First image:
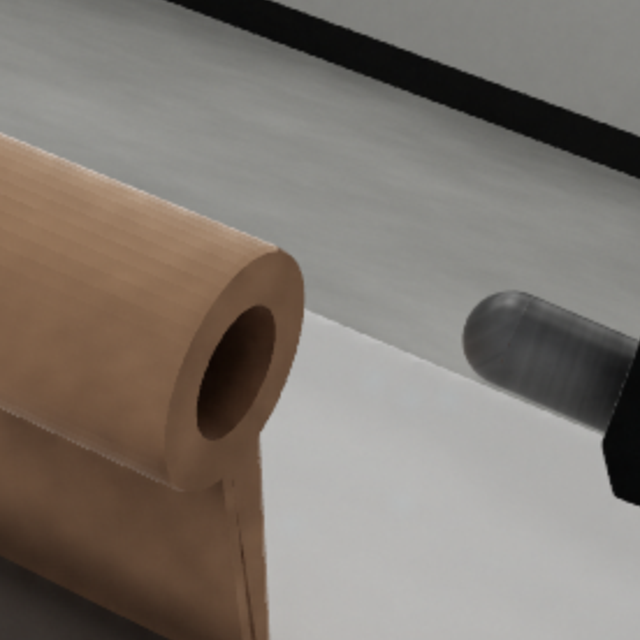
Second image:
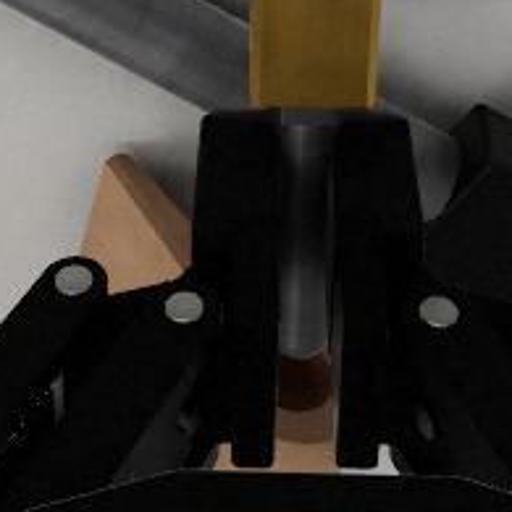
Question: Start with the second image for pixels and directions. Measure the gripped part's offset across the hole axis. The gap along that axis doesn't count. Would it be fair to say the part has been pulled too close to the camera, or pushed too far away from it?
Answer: pulled
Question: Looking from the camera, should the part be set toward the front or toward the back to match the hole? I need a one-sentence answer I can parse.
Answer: It should be set toward the back.
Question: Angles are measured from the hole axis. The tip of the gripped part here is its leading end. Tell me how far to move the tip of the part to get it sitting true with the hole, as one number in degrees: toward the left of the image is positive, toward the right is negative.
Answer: 14°
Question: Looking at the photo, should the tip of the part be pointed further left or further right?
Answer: It should be pointed further left.
